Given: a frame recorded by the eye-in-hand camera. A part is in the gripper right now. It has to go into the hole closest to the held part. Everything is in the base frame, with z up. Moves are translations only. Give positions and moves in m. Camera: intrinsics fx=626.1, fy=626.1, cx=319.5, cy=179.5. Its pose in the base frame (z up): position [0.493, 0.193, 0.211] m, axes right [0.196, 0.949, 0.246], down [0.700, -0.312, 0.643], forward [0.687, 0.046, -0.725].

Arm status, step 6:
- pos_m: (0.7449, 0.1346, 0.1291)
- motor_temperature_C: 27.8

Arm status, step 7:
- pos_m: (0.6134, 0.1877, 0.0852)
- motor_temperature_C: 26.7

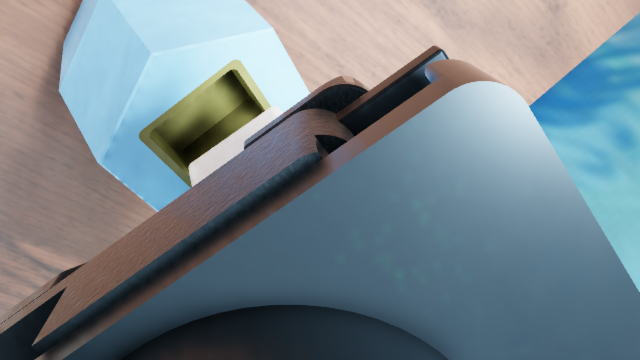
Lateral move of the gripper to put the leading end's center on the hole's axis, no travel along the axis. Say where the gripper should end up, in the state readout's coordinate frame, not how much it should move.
(0.6122, 0.1837, 0.0866)
